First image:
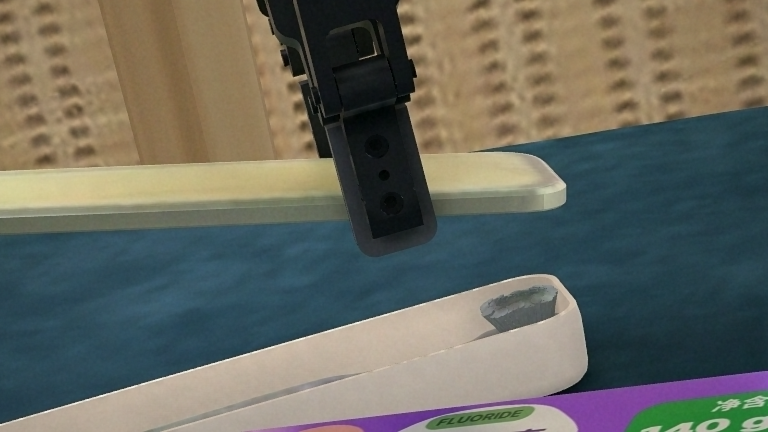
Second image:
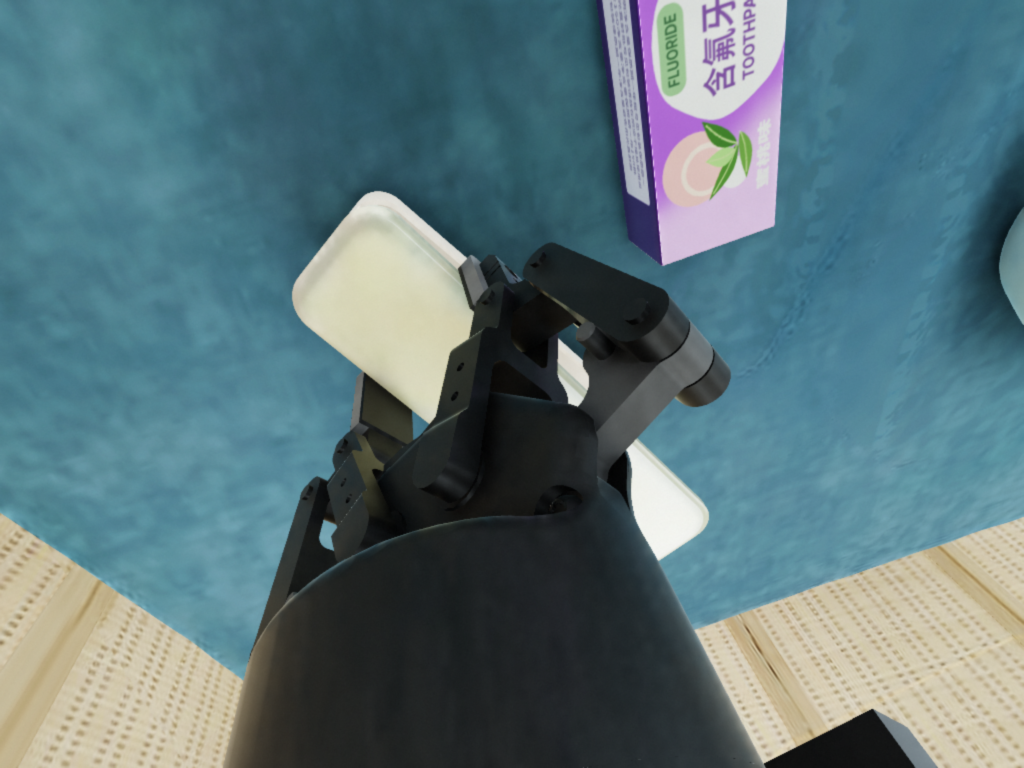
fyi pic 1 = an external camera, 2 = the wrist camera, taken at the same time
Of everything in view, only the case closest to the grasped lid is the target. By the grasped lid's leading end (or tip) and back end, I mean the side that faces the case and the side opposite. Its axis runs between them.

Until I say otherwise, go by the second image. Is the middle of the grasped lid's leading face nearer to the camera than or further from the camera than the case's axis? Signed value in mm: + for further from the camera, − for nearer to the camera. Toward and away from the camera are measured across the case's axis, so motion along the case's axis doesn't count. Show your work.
The second image: leading end at (524, 418), case at (504, 360)
The first image: leading end at (198, 204), case at (232, 384)
Let g be the gap along the axis, d the offset away from the second image's camera, and s the offset to the right in the second image
s ≈ -0.2 mm
In the second image it looks 25.3 mm out along the axis: 0.55 g + 0.84 d = 25.3
In the first image it looks 49.9 mm out along the axis: 0.95 g + 0.14 d - 0.27 s = 49.9
Solving: g = 53.2 mm, d = -4.7 mm
=> -4.7

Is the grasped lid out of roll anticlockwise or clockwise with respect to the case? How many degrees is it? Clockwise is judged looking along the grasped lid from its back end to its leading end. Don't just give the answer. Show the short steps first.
Across its leading end, its midline runs from (480, 457) to (572, 375)
Matched to the case, that would run from (480, 457) to (572, 376)
So it's rolled about 0°
=> 0°

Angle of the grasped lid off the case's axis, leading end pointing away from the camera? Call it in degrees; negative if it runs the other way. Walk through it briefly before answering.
Leading end at (524, 418)
10 mm back along its center line: (526, 430)
If it were straight, that would be at (530, 433)
The difference has a component of 3.9 px nearer to the camera
At about 1.87 px/mm, that's 3.9 / 1.87 = 2.1 mm
Its back end leans asin(2.1 / 10) = 12° that way, so its leading end points further from the camera
=> 12

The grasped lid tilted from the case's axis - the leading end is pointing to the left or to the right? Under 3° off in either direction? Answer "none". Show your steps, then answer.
Leading end at (524, 418)
10 mm back along its center line: (526, 430)
If it were straight, that would be at (530, 433)
The difference has a component of 2.9 px to the left
At about 2.52 px/mm, that's 2.9 / 2.52 = 1.2 mm
Its back end leans asin(1.2 / 10) = 7° that way, so its leading end points to the right
=> right
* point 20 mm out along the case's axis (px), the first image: (214, 317)
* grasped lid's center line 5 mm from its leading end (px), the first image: (197, 186)
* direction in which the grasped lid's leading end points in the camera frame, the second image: [-0.03, -0.42, 0.91]
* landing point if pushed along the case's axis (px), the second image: (501, 353)
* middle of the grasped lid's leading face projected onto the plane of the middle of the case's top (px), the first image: (247, 382)

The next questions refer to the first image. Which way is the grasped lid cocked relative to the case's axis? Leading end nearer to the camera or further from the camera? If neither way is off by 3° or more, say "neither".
neither

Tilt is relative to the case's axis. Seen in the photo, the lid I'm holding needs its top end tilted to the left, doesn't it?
Yes

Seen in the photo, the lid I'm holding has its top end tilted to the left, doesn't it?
No
